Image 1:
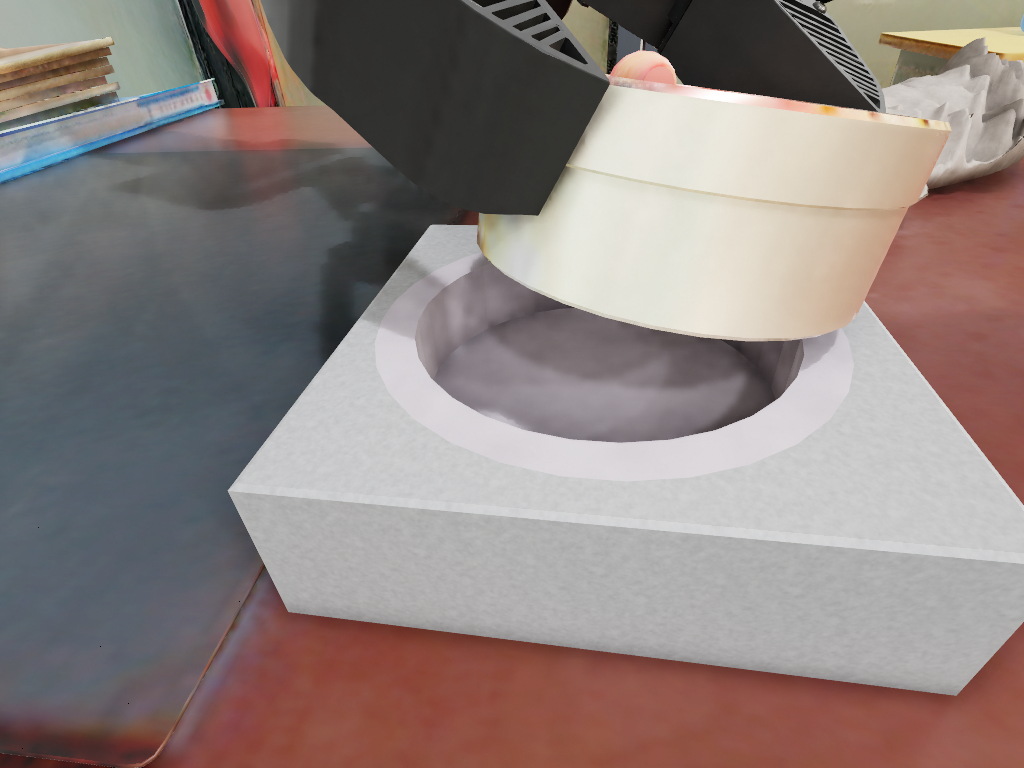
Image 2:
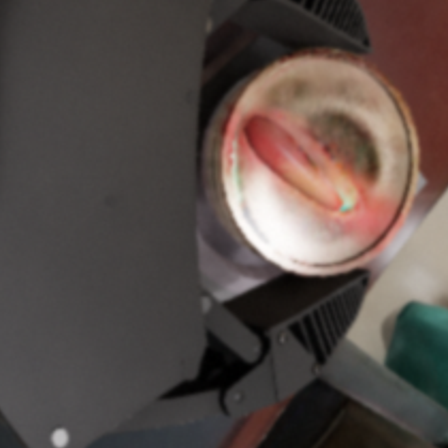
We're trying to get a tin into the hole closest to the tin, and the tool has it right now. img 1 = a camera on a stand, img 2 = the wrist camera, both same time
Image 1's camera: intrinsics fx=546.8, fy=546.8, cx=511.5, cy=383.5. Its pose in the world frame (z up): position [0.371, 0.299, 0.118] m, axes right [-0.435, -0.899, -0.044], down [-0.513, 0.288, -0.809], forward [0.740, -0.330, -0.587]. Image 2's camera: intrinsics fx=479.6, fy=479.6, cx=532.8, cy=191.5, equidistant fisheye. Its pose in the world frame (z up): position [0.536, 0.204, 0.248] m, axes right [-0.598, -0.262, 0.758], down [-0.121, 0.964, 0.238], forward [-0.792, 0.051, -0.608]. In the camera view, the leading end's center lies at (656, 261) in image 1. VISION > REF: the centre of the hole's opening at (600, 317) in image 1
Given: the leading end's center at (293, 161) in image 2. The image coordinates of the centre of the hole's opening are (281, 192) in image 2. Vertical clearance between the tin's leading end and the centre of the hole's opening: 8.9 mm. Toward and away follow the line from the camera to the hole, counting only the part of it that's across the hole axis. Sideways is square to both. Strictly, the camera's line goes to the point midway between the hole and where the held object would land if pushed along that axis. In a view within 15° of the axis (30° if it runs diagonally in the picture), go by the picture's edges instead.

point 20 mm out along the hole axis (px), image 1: (606, 225)
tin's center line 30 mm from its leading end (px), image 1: (697, 104)
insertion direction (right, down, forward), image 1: [0.04, 0.81, 0.59]
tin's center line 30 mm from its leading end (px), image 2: (327, 162)
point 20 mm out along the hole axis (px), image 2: (299, 205)
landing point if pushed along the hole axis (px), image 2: (285, 157)
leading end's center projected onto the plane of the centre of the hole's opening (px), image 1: (652, 298)
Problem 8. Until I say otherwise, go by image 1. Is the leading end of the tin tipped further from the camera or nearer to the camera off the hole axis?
nearer
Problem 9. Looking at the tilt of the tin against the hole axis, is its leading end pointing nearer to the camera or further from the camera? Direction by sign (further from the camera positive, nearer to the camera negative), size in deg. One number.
-7
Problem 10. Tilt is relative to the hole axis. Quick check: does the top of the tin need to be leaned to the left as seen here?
Yes.
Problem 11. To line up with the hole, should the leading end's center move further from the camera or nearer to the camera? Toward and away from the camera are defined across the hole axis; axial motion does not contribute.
nearer
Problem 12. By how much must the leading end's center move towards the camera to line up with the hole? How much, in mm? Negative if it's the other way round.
10.2
